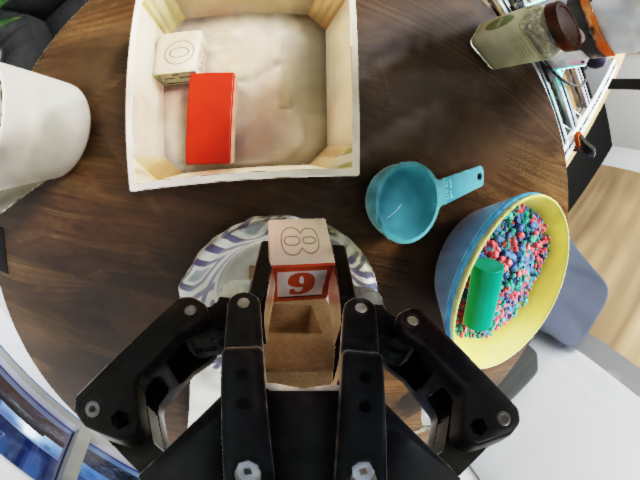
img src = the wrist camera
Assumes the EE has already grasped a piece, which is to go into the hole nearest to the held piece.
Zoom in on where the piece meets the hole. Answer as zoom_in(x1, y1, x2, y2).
zoom_in(180, 160, 370, 350)
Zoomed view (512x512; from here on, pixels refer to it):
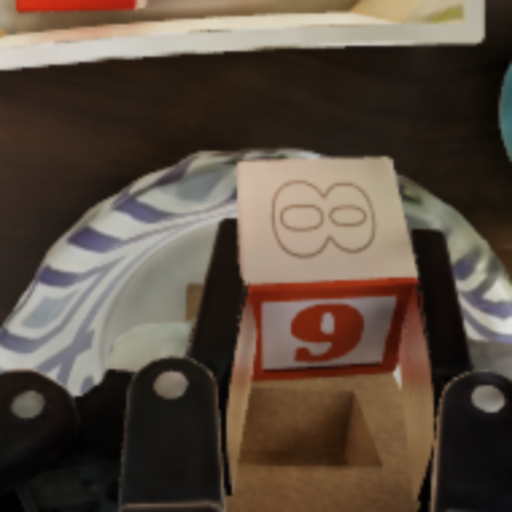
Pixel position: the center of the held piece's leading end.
(313, 314)
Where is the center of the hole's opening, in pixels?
(299, 424)
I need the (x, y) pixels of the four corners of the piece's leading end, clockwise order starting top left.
(238, 259), (373, 253), (396, 373), (245, 382)
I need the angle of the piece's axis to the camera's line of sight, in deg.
34 degrees
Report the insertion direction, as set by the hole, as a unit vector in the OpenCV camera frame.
[-0.16, 0.95, 0.26]
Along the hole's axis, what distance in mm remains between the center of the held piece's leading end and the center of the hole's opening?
26 mm
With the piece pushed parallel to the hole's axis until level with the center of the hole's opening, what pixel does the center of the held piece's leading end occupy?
(298, 424)
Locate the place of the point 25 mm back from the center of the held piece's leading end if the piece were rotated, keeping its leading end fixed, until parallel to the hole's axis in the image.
(331, 192)
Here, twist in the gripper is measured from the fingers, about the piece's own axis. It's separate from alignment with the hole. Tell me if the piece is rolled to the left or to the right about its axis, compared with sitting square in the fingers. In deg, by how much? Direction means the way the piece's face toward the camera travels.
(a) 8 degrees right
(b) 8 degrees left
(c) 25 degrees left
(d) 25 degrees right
a
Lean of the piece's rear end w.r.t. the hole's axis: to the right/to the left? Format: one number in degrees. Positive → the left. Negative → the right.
+1
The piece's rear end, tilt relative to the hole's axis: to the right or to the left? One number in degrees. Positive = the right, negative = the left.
-1
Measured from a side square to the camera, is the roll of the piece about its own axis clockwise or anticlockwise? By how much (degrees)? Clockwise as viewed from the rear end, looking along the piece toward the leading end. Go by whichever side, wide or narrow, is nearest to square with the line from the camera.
Anticlockwise, 10 degrees
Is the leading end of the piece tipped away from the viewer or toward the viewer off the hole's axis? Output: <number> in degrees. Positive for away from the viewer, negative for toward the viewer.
+32
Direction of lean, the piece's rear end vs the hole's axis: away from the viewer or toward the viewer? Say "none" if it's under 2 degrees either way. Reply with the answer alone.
Toward
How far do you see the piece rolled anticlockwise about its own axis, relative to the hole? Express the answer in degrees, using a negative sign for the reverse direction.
+1
